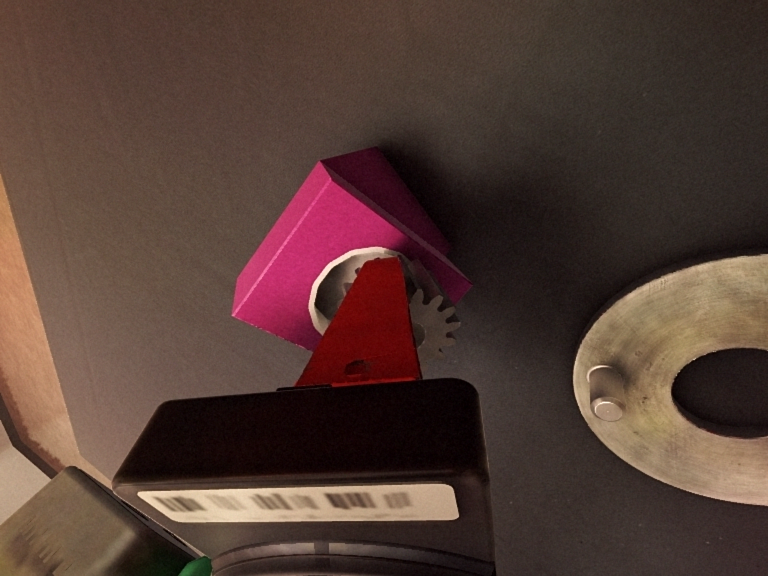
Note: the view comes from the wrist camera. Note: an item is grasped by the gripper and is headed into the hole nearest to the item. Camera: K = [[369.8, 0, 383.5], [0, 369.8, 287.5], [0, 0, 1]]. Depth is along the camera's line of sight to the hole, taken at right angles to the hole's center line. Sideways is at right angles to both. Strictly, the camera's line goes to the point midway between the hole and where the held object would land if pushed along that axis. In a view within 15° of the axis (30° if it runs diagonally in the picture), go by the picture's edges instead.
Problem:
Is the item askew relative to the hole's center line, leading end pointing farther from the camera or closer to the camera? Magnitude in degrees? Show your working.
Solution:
If it were straight, the item would be seen about 35° from end-on
It's seen about 39° from end-on
Its rear end leans 39 - 35 = 4° farther from the camera, so its leading end points closer to the camera
=> Closer, 4°

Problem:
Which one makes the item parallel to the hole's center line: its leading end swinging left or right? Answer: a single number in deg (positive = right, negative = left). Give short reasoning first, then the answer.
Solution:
Leading end at (387, 299)
10 mm back along its center line: (394, 313)
If it were straight, that would be at (394, 311)
The difference has a component of 1.2 px left
At about 2.54 px/mm, that's 1.2 / 2.54 = 0.5 mm
Its rear end leans asin(0.5 / 10) = 3° that way, so its leading end points right
=> -3

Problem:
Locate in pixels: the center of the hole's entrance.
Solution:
(368, 301)

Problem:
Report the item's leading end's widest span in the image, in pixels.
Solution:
102 px

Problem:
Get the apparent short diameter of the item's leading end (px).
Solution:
79 px

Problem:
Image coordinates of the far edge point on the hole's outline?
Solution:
(387, 338)

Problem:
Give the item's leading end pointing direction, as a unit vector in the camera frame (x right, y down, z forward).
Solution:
[-0.25, -0.54, 0.80]

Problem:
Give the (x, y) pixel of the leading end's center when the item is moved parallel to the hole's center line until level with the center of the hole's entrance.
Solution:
(384, 293)

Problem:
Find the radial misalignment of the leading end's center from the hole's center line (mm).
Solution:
7.8 mm
